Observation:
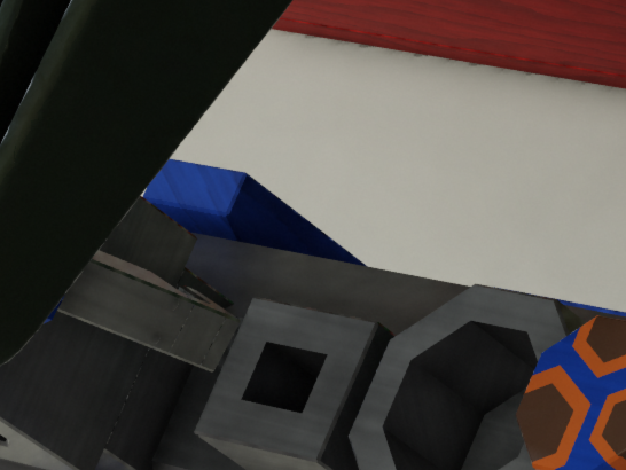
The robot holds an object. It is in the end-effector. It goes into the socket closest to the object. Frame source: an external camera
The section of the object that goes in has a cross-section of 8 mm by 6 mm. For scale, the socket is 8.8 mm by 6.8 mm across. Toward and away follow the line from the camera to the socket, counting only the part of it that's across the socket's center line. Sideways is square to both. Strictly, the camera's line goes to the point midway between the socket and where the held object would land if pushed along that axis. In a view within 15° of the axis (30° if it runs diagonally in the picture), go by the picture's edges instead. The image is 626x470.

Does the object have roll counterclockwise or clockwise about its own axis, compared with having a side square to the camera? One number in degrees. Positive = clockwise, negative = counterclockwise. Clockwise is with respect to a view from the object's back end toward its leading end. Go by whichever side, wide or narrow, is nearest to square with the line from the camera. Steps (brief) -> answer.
Across its leading end, its midline runs from [191, 358] to [219, 305]
Square to the camera, that would run from [194, 359] to [216, 304]
So it's rolled about 9° clockwise
Final answer: +9
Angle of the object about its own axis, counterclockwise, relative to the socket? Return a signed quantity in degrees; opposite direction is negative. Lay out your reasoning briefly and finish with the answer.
Across its leading end, its midline runs from [191, 358] to [219, 305]
Matched to the socket, that would run from [197, 360] to [214, 303]
So it's rolled about 16° clockwise
Final answer: -16
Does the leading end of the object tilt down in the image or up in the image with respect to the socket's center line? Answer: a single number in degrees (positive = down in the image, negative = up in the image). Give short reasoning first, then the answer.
Leading end at [205, 331]
10 mm back along its center line: [138, 304]
If it were straight, that would be at [146, 289]
The difference has a component of 17.4 px down in the image
At about 10.1 px/mm, that's 17.4 / 10.1 = 1.7 mm
Its back end leans asin(1.7 / 10) = 10° that way, so its leading end points up in the image
Final answer: -10
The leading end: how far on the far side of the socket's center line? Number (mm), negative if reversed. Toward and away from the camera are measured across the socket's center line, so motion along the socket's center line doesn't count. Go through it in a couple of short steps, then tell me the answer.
Leading end at [205, 331], socket at [284, 377]
Gap along the axis ≈ 15.4 mm
Pushed straight in, it lands at [293, 395]
Its miss has a component of 18.1 px toward the camera
Scale that way ≈ 6.9 px/mm
Offset = 18.1 / 6.9 = 2.6 mm
Final answer: -2.6
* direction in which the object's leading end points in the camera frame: [0.67, 0.26, 0.69]
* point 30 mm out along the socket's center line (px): [110, 250]
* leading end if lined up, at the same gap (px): [196, 313]
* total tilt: 10°
